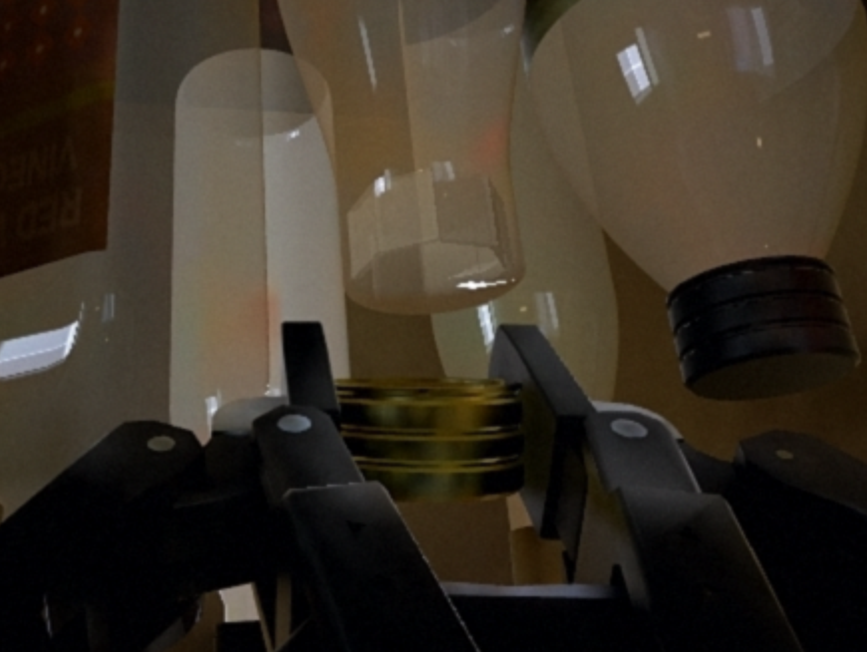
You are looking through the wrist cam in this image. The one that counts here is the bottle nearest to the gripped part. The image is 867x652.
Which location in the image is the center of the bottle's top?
(433, 280)

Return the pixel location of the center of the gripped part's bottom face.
(418, 381)

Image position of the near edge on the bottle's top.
(430, 240)

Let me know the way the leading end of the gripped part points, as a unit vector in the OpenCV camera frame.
[0.00, -1.00, 0.05]

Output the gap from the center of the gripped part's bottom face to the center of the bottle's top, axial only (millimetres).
18.9

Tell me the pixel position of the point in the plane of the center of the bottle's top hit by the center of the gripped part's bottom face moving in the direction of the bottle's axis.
(408, 281)

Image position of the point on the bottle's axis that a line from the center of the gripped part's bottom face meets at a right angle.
(444, 380)

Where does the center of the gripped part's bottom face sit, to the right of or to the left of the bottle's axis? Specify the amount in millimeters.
4.3 mm left

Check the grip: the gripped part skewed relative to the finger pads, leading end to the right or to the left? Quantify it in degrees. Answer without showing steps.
1° left

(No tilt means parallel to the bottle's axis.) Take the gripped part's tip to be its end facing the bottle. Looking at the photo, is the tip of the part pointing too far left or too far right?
It's pointing too far right.

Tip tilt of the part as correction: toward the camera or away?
As correction, the tip should be tilted 21° away from the camera.

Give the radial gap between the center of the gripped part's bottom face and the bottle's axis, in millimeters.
4.4
